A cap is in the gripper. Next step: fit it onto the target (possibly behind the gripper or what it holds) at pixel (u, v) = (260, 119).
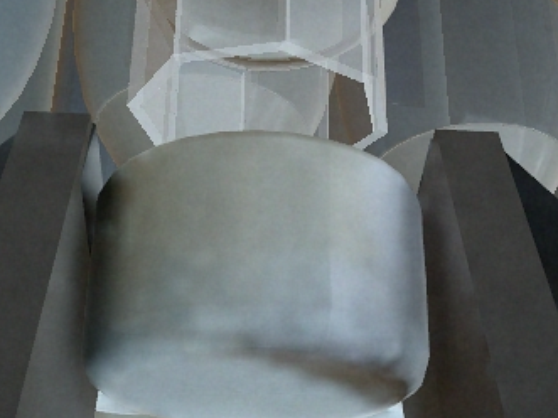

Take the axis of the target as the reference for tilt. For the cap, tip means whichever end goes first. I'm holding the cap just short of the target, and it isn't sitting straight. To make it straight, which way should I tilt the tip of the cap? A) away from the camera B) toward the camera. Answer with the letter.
B

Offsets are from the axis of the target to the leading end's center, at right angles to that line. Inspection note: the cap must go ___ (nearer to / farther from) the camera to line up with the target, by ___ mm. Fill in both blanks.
Nearer to, 3 mm
